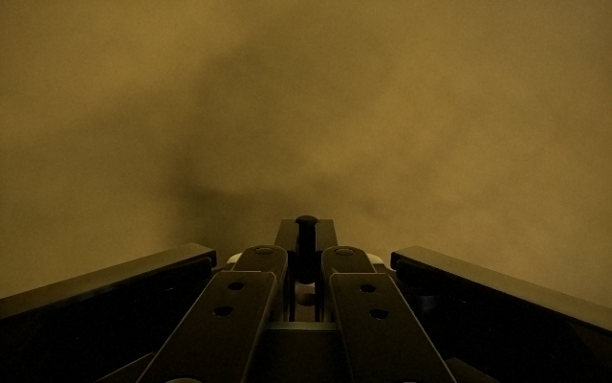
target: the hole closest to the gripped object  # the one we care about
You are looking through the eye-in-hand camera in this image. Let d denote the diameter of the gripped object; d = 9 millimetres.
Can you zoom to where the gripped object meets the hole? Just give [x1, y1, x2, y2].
[210, 210, 370, 370]
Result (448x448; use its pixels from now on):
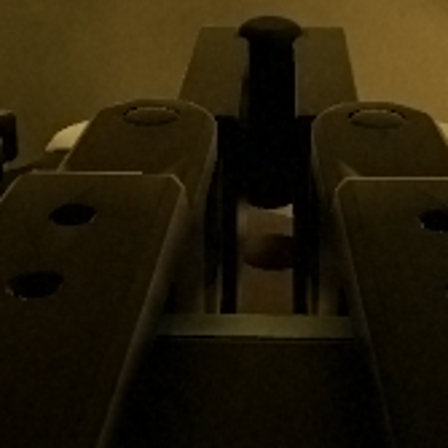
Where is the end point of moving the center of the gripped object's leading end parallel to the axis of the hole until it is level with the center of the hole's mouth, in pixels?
(268,264)
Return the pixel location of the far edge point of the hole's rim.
(273,233)
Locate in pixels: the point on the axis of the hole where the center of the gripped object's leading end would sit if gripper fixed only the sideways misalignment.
(273,186)
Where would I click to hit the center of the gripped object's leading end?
(268,198)
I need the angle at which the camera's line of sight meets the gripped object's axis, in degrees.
62
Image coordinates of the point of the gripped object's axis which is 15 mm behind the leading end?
(269,93)
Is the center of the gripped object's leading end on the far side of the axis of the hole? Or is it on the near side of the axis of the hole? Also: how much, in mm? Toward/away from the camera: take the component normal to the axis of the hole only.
3.4 mm to the near side
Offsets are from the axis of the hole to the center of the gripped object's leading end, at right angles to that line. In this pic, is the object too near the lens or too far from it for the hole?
Too near
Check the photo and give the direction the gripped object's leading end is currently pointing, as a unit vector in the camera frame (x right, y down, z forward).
[-0.01, 0.97, 0.25]
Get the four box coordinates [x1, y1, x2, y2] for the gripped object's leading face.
[236, 183, 302, 214]
